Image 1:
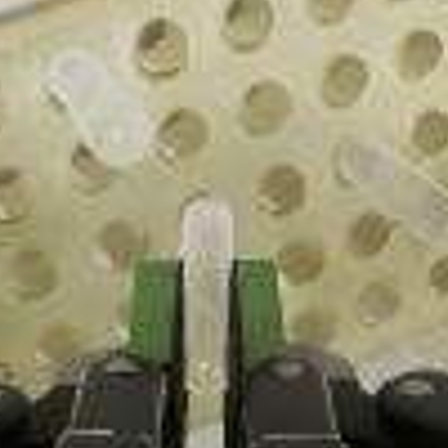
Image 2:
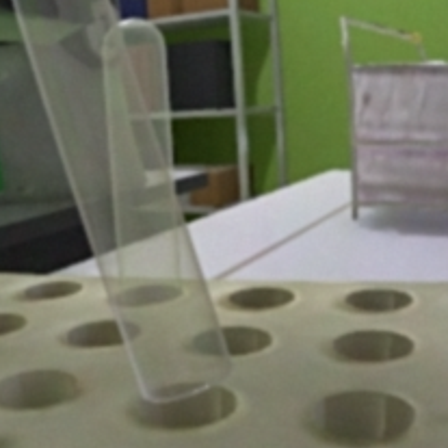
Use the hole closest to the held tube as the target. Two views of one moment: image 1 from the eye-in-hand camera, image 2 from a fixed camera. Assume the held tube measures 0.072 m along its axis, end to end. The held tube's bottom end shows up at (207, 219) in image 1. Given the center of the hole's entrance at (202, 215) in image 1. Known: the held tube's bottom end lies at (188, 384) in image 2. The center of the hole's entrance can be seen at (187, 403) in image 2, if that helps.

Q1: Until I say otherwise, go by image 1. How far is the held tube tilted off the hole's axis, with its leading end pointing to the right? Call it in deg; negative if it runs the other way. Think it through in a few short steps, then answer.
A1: Leading end at (207, 219)
50 mm back along its center line: (206, 319)
If it were straight, that would be at (287, 315)
The difference has a component of 77.1 px to the left
At about 4.99 px/mm, that's 77.1 / 4.99 = 15.5 mm
Its tail end leans asin(15.5 / 50) = 18° that way, so its leading end points to the right
=> +18
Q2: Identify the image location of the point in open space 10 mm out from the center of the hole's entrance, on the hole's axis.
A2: (216, 231)
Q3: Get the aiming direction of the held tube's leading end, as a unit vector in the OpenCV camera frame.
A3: [0.03, -0.34, 0.94]
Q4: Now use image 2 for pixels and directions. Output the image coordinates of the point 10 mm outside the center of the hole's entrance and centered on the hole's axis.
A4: (183, 326)
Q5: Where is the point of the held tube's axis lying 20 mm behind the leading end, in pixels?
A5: (134, 225)
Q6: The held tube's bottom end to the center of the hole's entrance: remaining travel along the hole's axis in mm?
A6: 2.7 mm
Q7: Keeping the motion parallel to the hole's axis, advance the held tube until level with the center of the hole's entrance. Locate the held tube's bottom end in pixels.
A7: (190, 404)
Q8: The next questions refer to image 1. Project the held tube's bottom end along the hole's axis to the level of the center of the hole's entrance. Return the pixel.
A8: (204, 215)
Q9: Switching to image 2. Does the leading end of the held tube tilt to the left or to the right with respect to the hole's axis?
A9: Right
